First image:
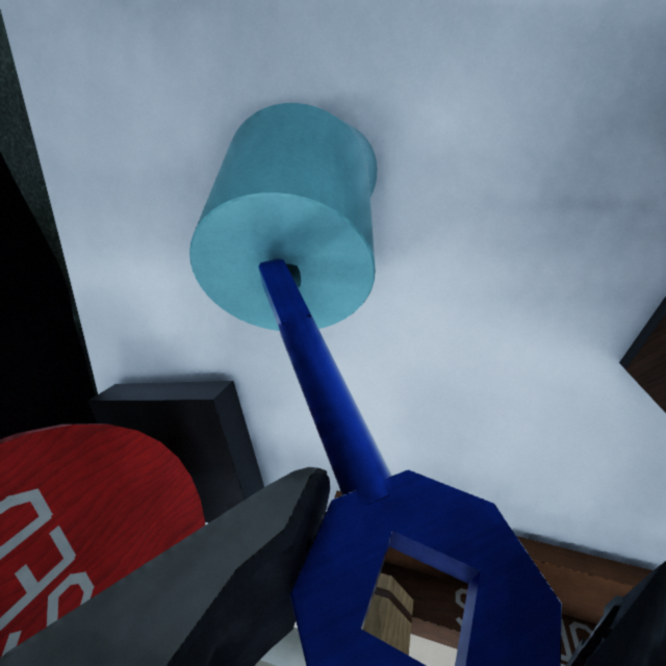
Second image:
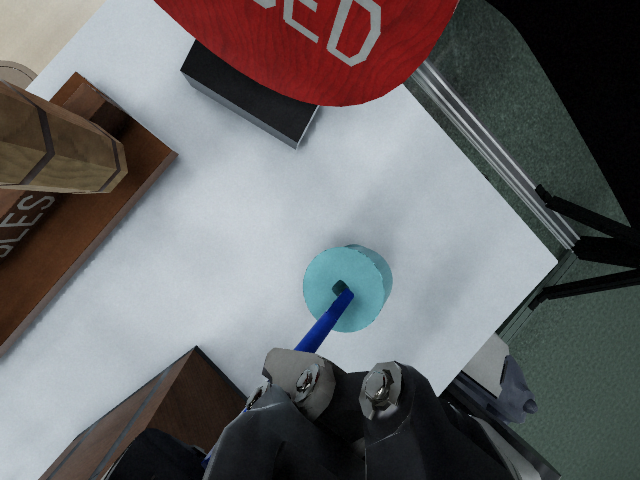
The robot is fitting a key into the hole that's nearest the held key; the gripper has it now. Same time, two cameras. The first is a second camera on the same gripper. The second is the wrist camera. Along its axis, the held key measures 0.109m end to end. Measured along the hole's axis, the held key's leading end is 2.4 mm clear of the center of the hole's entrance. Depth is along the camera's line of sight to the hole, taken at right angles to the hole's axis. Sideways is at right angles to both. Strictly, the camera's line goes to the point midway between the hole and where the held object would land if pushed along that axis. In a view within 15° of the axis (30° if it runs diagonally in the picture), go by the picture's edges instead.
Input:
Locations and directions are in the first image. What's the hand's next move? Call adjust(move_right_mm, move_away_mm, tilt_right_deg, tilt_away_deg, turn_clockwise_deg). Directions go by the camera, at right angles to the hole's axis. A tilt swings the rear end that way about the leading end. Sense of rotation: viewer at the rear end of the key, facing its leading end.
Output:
adjust(4.5, 4.9, -19, 14, 0)
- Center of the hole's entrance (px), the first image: (283, 276)
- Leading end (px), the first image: (270, 268)
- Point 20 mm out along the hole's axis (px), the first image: (276, 323)
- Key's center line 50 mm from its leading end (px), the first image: (323, 387)
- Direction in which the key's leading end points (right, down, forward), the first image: [-0.35, -0.64, 0.68]
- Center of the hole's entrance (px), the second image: (340, 289)
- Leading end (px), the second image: (348, 293)
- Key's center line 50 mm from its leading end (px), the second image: (310, 343)
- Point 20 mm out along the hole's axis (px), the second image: (331, 294)
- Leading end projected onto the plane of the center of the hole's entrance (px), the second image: (349, 292)
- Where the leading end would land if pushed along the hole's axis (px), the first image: (271, 263)
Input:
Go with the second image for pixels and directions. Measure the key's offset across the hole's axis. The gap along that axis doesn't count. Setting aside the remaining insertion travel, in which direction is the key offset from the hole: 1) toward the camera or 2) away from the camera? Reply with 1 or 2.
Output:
1
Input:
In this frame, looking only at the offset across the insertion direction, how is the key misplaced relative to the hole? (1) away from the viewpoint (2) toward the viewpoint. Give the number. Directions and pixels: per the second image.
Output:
2
